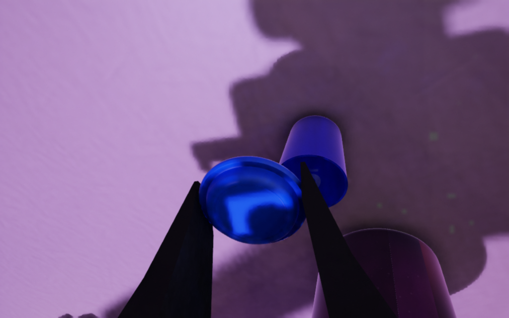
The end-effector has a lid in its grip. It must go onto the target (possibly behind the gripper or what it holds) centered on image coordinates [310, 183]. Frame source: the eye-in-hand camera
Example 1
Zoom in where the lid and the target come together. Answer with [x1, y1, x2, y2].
[100, 0, 410, 310]
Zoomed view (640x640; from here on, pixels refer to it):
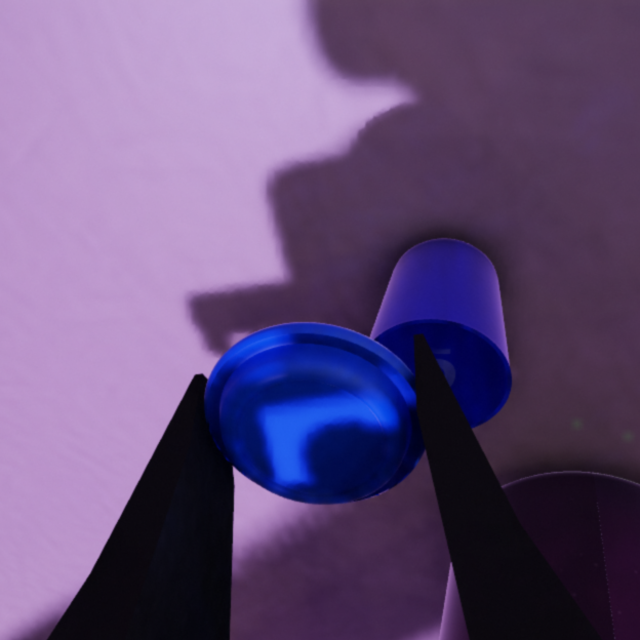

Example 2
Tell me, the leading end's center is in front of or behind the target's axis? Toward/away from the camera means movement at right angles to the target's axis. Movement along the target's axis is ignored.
In front

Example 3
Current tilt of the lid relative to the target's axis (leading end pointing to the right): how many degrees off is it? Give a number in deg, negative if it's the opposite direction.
-1

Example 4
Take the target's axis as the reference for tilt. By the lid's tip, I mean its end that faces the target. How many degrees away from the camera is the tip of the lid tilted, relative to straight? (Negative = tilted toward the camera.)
5°

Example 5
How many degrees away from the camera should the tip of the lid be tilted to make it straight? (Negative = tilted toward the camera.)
-5°

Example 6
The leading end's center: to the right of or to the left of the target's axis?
Left

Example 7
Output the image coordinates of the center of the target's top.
(434, 379)

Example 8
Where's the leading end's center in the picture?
(316, 413)

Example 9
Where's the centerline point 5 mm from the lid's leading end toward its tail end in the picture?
(312, 432)

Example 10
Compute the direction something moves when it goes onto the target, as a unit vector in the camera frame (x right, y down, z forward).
[0.18, -0.61, 0.77]

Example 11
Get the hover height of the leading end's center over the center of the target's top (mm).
28.6 mm

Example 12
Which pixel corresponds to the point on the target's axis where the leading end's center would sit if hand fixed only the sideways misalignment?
(422, 486)

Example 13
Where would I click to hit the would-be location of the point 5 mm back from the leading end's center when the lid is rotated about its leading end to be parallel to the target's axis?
(311, 434)

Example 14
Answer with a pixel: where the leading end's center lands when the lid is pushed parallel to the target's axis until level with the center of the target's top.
(343, 312)
